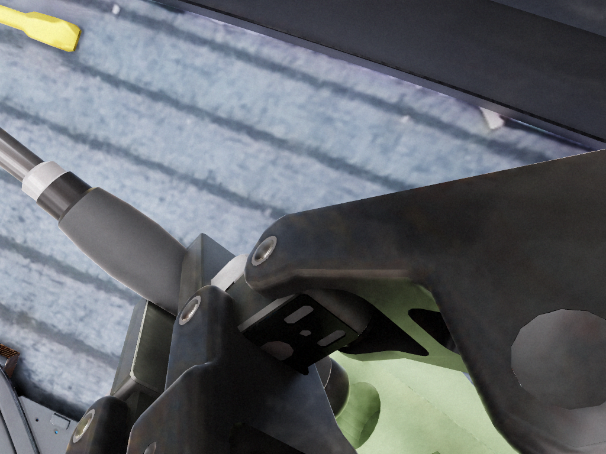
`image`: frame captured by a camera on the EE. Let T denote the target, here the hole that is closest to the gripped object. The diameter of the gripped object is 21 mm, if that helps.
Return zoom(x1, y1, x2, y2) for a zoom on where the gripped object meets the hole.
zoom(270, 304, 420, 454)
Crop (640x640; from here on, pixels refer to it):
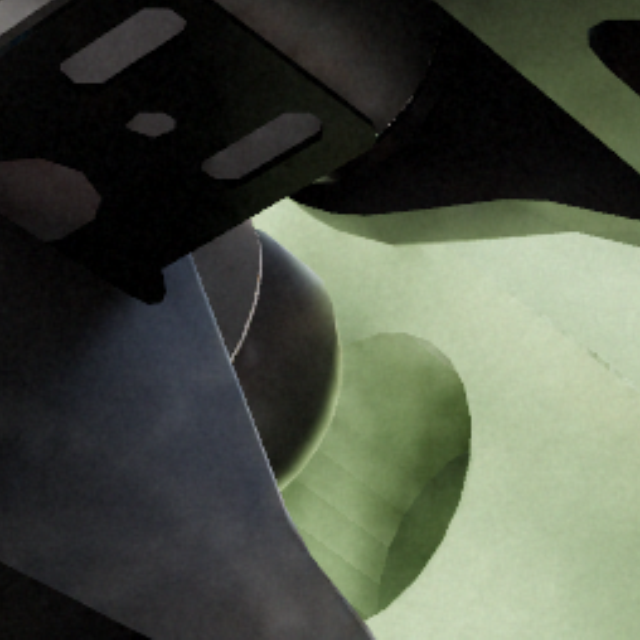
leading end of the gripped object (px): [281, 418]
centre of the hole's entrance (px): [351, 474]
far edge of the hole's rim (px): [274, 416]
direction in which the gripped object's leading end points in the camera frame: [0.71, 0.65, 0.27]
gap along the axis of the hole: 2.0 mm
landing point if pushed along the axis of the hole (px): [298, 431]
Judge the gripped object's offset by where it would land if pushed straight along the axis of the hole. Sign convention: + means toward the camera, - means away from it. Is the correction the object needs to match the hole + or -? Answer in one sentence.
The correction is +.
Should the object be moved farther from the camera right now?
No
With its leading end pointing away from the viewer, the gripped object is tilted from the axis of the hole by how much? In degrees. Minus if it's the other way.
-3
